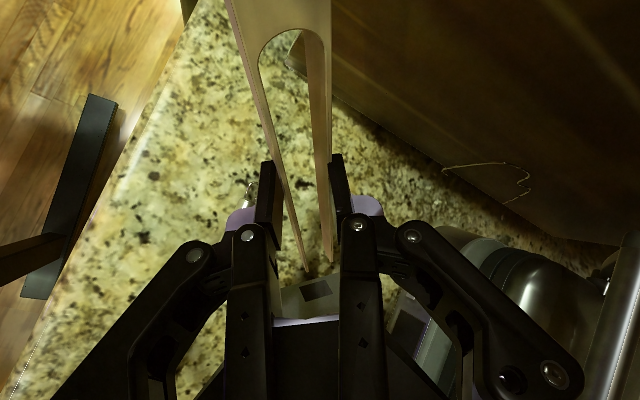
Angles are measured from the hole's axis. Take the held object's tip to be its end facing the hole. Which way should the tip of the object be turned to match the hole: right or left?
Left
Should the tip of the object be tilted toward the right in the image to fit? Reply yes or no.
no
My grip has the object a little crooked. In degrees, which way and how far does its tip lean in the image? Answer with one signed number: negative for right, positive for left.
-2°
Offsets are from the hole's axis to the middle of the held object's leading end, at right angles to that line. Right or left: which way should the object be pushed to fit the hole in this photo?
It should be pushed to the left.
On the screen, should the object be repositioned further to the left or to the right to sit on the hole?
It should be repositioned further to the left.
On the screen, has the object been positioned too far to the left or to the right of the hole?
It has been positioned too far to the right.
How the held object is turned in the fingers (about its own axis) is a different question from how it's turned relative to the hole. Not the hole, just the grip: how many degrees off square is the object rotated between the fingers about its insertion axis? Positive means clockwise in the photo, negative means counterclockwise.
-18°
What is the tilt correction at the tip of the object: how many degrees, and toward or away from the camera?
33° toward the camera
